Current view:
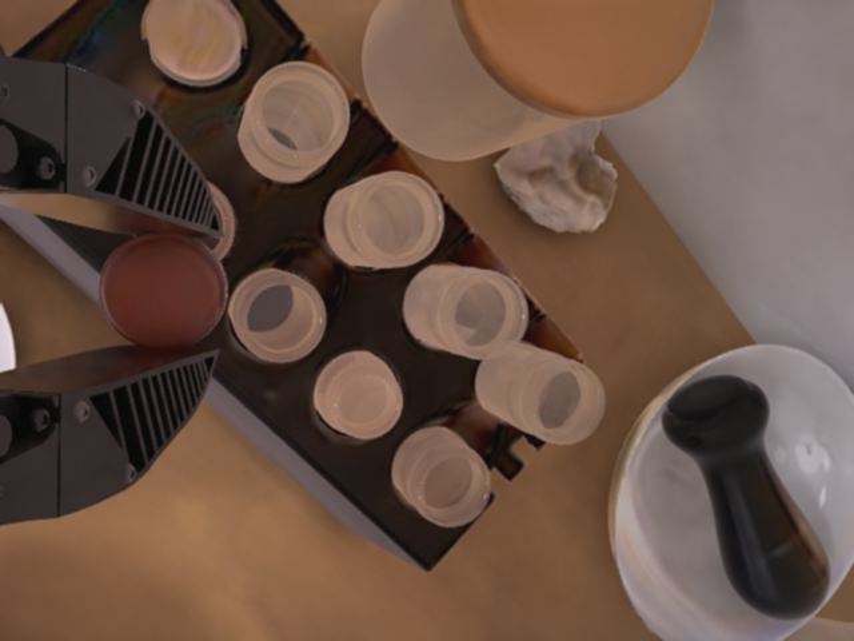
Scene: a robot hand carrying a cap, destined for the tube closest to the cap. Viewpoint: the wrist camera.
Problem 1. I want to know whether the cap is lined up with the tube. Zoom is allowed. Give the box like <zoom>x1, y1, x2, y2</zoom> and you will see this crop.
<zoom>0, 50, 390, 440</zoom>
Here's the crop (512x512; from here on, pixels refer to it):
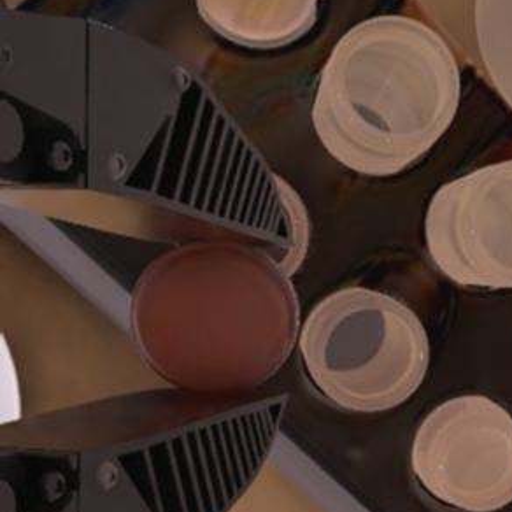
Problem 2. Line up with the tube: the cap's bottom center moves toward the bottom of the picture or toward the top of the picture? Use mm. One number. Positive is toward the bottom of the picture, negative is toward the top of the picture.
-17.8
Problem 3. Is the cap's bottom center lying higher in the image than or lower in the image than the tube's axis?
lower
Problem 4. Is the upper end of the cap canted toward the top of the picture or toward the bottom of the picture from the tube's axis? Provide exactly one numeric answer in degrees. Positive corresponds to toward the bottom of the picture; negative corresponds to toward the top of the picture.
-1
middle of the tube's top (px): [241, 228]
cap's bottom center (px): [220, 314]
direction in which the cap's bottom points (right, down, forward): [-0.29, -0.08, 0.95]
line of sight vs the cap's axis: 4°
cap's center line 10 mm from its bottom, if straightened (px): [217, 317]
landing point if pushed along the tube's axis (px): [221, 313]
